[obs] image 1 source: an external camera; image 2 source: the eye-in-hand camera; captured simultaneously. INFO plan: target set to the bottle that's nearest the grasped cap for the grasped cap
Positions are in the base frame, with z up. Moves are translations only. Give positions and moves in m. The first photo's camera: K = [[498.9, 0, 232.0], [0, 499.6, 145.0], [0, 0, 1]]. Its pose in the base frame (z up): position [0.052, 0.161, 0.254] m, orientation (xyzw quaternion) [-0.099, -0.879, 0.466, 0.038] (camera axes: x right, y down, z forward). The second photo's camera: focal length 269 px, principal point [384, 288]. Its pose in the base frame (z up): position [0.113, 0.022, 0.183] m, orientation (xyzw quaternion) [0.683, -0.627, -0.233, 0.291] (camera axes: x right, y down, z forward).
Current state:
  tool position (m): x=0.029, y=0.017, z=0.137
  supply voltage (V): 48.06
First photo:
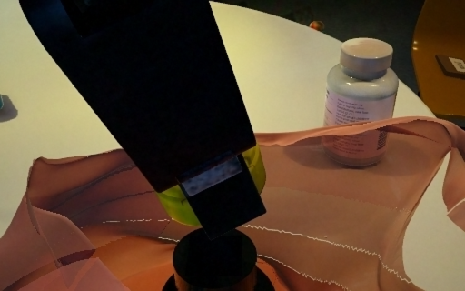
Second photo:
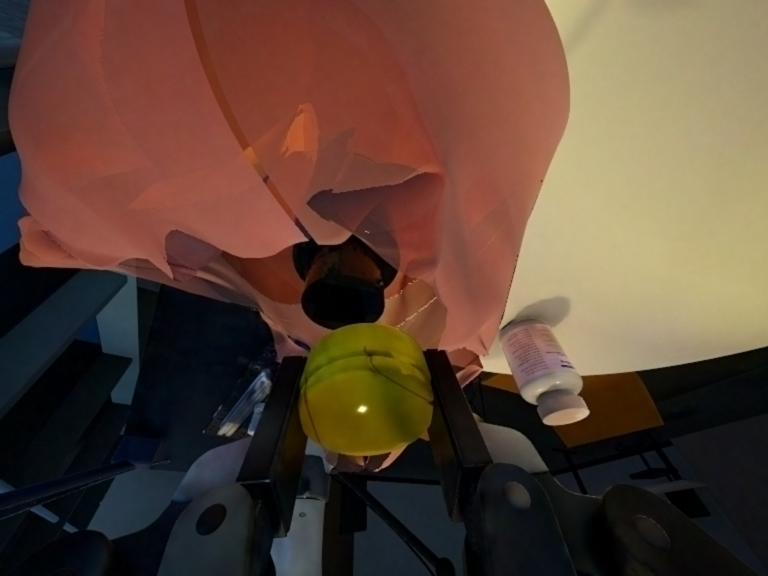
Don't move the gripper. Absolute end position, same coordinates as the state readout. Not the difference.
x=0.029, y=0.017, z=0.137
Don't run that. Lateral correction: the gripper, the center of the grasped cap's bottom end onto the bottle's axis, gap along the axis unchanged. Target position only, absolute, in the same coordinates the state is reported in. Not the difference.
x=0.032, y=0.026, z=0.137
